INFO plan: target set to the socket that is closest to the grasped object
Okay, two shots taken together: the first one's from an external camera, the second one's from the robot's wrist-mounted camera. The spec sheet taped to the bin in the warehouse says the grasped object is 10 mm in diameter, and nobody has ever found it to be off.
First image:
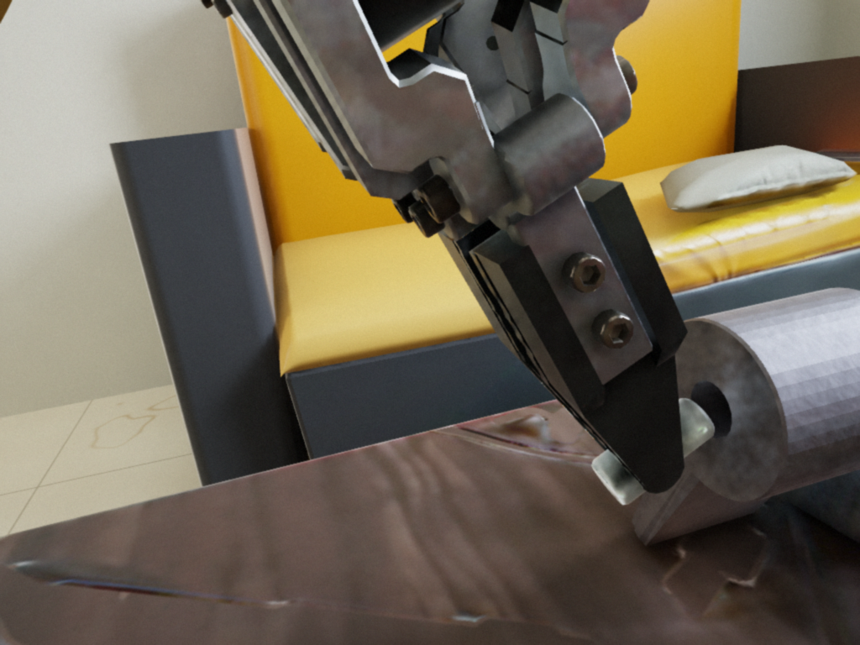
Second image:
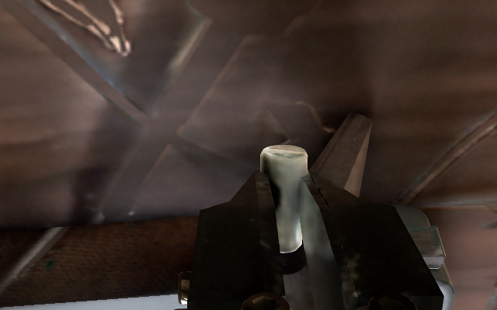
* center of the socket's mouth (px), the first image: (710, 409)
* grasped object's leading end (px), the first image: (699, 414)
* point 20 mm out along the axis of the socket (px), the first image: (618, 433)
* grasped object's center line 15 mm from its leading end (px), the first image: (637, 461)
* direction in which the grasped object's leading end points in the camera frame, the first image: [0.80, -0.59, 0.03]
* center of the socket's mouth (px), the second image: (284, 253)
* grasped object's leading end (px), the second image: (282, 245)
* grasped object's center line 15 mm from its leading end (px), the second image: (283, 183)
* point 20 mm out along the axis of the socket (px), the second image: (287, 195)
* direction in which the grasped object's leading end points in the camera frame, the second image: [0.00, 0.95, 0.30]
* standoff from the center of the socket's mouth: 2.9 mm
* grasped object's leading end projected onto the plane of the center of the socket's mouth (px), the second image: (281, 253)
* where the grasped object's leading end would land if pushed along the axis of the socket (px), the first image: (712, 411)
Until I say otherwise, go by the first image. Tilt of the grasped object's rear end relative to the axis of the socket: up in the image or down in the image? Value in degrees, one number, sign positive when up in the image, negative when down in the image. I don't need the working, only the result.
-22
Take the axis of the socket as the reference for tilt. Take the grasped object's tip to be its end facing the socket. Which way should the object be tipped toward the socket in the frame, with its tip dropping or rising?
dropping
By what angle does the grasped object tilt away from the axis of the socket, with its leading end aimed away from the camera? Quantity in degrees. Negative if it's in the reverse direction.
-17
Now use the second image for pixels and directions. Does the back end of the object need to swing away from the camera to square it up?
No
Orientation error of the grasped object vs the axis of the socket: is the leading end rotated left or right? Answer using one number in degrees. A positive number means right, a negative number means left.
+1
